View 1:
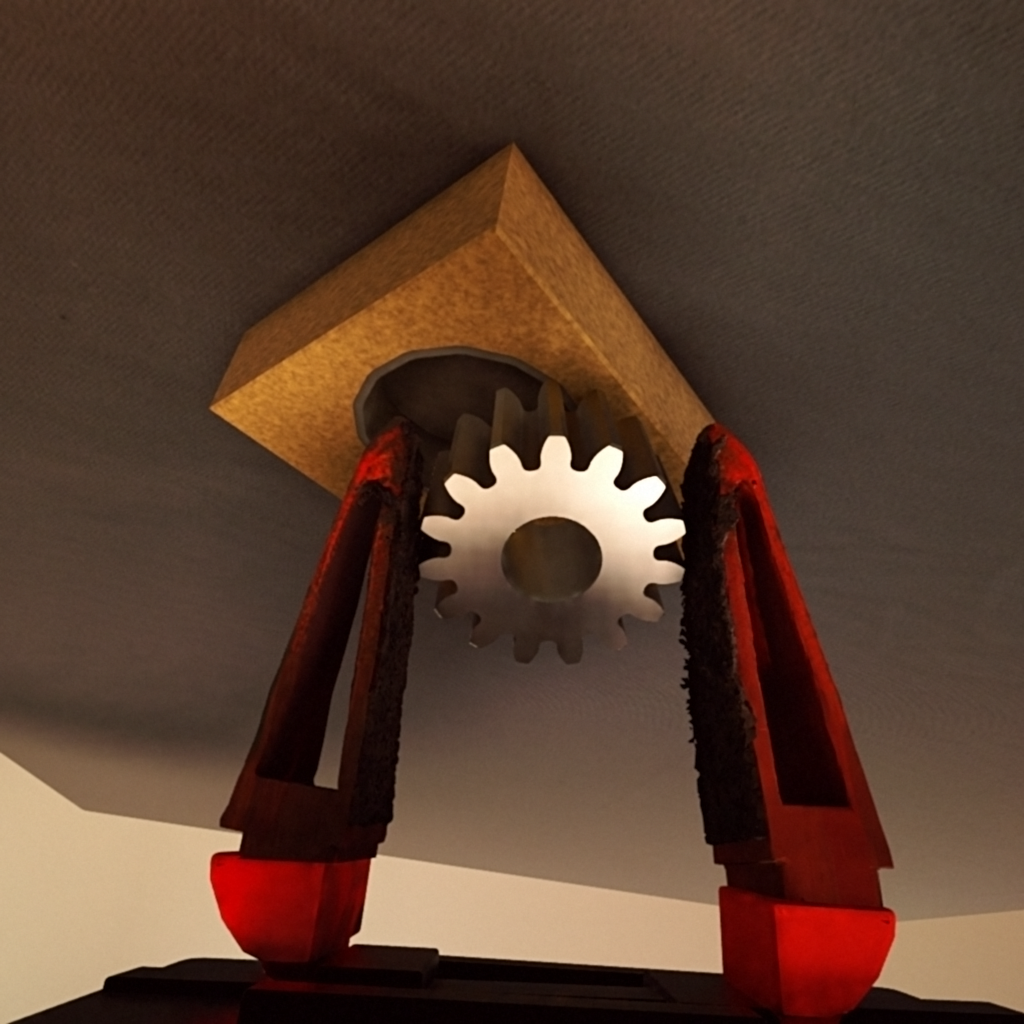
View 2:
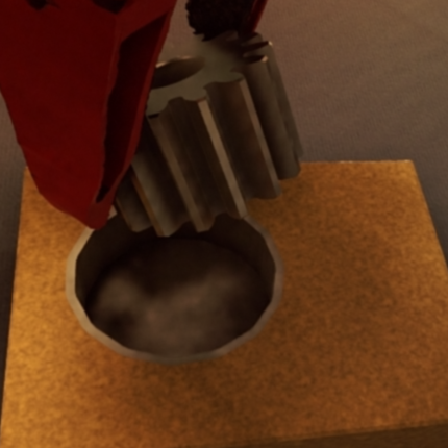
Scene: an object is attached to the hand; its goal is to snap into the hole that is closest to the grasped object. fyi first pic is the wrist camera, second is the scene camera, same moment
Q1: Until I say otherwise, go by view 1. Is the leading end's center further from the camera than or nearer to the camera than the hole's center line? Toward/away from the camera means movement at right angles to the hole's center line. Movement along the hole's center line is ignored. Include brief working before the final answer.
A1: View 1: leading end at [547, 489], hole at [470, 435]
View 2: leading end at [211, 181], hole at [177, 270]
Let g be the gap along the axis, d the offset away from view 1's camera, and s the offset to the right in view 1
s ≈ 16.2 mm
In view 1 it looks 7.1 mm out along the axis: 0.76 g + 0.64 d - 0.05 s = 7.1
In view 2 it looks 19.5 mm out along the axis: 0.6 g - 0.53 d + 0.6 s = 19.5
Solving: g = 13.3 mm, d = -3.4 mm
Answer: nearer
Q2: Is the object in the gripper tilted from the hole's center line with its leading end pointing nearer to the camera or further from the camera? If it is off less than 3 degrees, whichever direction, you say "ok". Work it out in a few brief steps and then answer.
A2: If it were straight, the object would be seen about 53° from end-on
It's seen about 26° from end-on
Its back end leans 53 - 26 = 27° nearer to the camera, so its leading end points further from the camera
Answer: further
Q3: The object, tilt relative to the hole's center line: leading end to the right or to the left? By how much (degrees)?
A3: 2 degrees left
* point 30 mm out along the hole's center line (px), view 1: [447, 563]
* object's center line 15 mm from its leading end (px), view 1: [549, 528]
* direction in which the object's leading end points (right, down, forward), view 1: [0.02, -0.47, 0.88]
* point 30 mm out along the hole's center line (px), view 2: [173, 175]
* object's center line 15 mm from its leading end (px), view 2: [187, 119]
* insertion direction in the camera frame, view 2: [-0.15, 0.58, 0.80]
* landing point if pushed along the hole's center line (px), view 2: [210, 220]
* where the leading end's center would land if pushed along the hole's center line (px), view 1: [552, 435]
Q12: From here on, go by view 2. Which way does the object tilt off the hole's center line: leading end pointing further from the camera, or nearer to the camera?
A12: nearer
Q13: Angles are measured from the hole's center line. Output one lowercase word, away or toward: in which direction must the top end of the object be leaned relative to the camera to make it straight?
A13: toward
